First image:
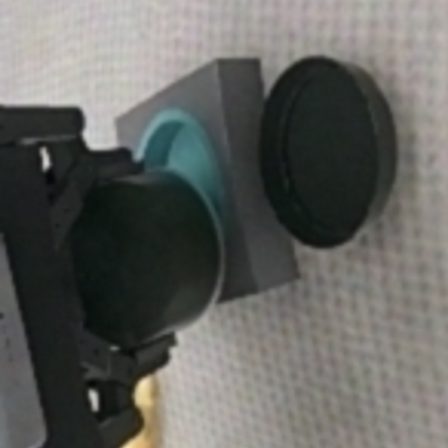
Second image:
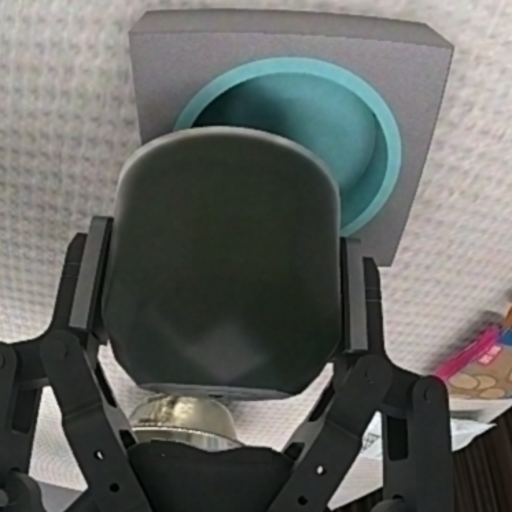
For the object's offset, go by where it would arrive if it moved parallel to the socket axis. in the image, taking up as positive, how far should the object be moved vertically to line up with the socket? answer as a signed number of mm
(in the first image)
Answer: +21 mm
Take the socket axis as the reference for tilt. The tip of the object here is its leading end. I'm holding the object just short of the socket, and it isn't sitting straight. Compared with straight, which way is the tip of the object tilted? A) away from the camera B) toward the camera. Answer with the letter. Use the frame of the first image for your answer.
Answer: A
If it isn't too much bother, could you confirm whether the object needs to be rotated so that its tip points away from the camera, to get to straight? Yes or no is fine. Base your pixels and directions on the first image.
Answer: No
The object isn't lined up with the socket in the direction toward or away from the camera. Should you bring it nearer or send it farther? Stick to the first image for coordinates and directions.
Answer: Farther
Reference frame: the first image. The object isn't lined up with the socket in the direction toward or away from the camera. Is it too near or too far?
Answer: Too near
